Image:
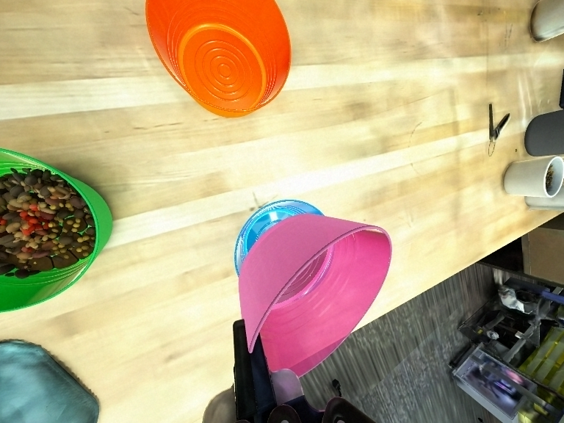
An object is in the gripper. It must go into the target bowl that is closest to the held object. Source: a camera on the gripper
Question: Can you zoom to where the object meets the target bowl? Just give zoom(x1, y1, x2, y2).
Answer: zoom(140, 183, 380, 423)
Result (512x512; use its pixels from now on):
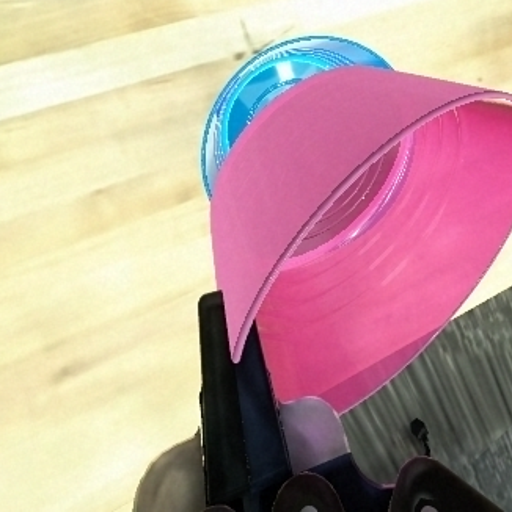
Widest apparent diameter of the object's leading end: 243 px
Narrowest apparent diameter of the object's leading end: 150 px
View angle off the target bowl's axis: 29°
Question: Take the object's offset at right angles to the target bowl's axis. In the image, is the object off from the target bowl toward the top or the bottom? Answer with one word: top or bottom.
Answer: top
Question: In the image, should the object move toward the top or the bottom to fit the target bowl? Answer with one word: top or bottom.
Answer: bottom
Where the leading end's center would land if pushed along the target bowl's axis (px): (291, 138)
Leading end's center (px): (323, 171)
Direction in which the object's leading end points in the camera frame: [-0.53, -0.38, 0.76]
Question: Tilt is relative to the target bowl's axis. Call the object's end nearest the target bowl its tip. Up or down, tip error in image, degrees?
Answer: Up 16°
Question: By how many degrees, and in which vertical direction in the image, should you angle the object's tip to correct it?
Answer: 16° down
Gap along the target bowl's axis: 43.9 mm
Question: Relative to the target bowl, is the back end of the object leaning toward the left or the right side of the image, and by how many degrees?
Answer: Toward the right side, 15 degrees
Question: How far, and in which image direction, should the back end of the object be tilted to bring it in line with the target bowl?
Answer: 15° to the left
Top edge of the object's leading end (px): (346, 62)
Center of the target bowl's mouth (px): (318, 150)
